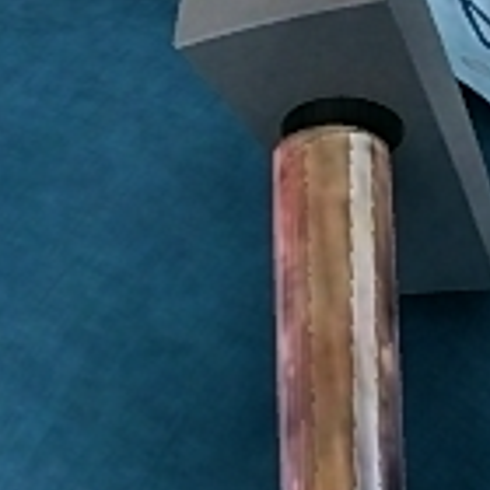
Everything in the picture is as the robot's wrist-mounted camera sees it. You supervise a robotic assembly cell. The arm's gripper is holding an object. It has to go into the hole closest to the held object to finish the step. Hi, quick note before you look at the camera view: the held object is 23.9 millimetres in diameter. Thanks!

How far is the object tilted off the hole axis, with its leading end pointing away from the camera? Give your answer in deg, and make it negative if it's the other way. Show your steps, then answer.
If it were straight, the object would be seen about 56° from end-on
It's seen about 60° from end-on
Its back end leans 60 - 56 = 4° away from the camera, so its leading end points towards the camera
Answer: -4

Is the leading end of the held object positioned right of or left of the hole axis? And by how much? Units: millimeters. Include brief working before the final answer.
Leading end at [330, 148], hole at [342, 131]
Gap along the axis ≈ 4.7 mm
Pushed straight in, it lands at [331, 131]
Its miss has a component of 11.3 px left
Scale that way ≈ 4.8 px/mm
Offset = 11.3 / 4.8 = 2.4 mm
Answer: 2.4 mm left

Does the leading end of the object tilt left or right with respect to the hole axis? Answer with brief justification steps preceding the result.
Leading end at [330, 148]
50 mm back along its center line: [338, 363]
If it were straight, that would be at [323, 358]
The difference has a component of 15.1 px right
At about 5.18 px/mm, that's 15.1 / 5.18 = 2.9 mm
Its back end leans asin(2.9 / 50) = 3° that way, so its leading end points left
Answer: Left

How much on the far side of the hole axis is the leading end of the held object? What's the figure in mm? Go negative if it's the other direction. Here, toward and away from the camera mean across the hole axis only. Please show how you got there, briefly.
Leading end at [330, 148], hole at [342, 131]
Gap along the axis ≈ 4.7 mm
Pushed straight in, it lands at [331, 131]
Its miss has a component of 1.0 px away from the camera
Scale that way ≈ 2.53 px/mm
Offset = 1.0 / 2.53 = 0.4 mm
Answer: 0.4
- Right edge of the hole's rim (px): [405, 134]
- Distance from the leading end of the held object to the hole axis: 2.4 mm
